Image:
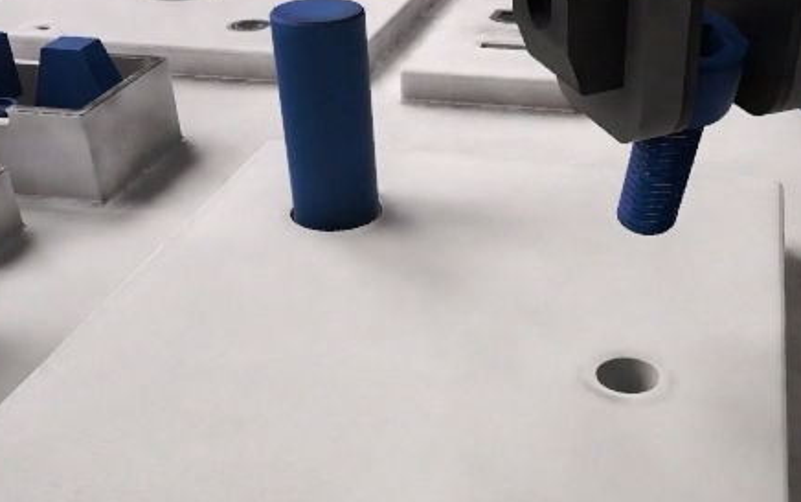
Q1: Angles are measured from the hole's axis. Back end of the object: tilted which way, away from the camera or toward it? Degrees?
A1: Toward the camera, 17°
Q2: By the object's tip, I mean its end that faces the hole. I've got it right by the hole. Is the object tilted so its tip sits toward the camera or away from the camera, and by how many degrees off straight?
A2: Tip away from the camera, 17°
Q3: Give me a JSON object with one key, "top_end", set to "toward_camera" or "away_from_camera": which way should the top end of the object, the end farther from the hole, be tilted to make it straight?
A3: {"top_end": "away_from_camera"}
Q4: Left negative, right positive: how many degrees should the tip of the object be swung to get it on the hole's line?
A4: 7°
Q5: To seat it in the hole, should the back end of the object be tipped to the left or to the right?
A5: left
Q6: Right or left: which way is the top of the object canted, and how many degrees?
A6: Right, 7 degrees
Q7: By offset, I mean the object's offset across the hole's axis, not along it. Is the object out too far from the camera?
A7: Yes
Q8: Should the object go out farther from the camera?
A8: No
